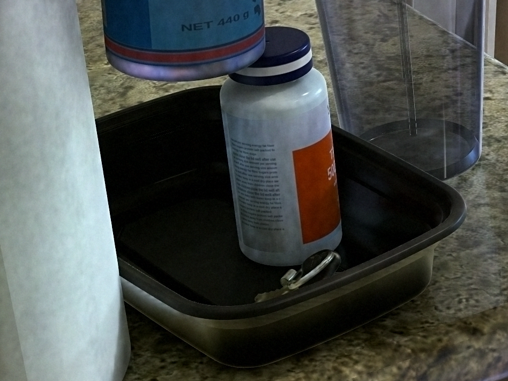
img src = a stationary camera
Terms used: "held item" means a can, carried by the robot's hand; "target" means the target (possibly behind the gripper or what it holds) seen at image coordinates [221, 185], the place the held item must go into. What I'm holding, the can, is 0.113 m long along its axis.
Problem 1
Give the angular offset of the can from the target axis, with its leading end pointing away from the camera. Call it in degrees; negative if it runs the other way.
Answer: -0.8
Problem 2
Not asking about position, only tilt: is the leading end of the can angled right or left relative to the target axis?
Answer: Left
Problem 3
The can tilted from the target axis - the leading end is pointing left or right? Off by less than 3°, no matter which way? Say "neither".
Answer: Left
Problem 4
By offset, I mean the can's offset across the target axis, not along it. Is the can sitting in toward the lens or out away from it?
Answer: in
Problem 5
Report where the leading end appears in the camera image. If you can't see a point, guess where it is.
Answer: [186, 53]
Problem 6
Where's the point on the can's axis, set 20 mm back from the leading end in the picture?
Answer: [183, 11]
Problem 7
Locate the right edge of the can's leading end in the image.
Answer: [264, 47]
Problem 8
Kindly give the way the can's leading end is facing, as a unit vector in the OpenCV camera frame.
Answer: [0.05, 0.90, 0.43]
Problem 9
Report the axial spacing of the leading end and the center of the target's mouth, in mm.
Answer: 70.4 mm
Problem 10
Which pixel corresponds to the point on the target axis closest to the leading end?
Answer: [202, 47]
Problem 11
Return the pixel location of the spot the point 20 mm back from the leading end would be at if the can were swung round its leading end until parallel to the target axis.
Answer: [180, 12]
